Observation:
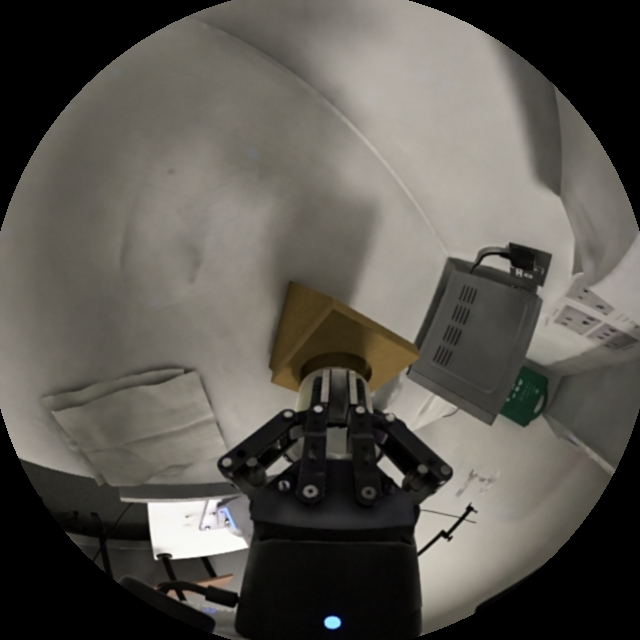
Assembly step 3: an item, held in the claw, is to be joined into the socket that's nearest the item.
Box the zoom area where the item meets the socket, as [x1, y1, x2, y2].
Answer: [270, 330, 440, 500]
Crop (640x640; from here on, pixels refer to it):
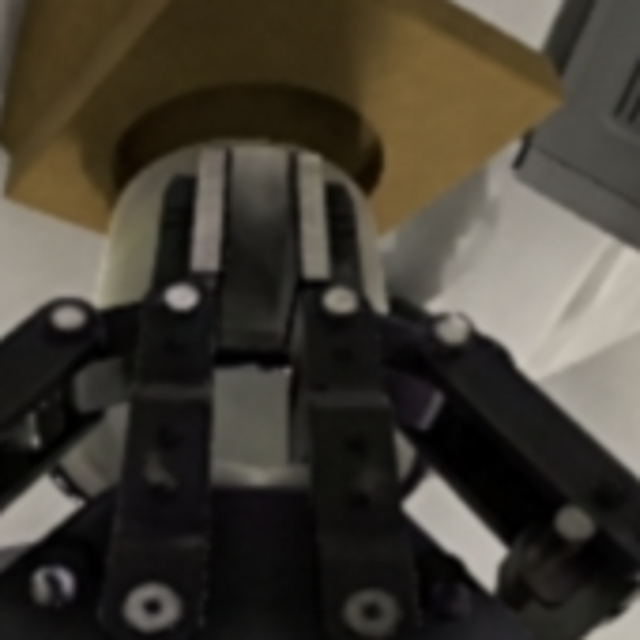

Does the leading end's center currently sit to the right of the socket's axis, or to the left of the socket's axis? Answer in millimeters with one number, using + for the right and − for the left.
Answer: -2

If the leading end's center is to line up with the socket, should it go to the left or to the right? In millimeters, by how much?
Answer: 2 mm right

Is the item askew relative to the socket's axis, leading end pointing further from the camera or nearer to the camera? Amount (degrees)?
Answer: 13.5° further

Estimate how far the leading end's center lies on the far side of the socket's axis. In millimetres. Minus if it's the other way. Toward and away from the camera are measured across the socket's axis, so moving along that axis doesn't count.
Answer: 18
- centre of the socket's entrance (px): [247, 174]
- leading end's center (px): [243, 235]
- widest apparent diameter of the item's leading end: 252 px
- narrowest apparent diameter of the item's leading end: 180 px
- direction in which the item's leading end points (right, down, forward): [0.07, -0.44, 0.89]
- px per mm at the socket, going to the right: 3.4
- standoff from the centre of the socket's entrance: 10 mm
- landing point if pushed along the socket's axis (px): [242, 208]
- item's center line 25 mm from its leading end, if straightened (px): [244, 307]
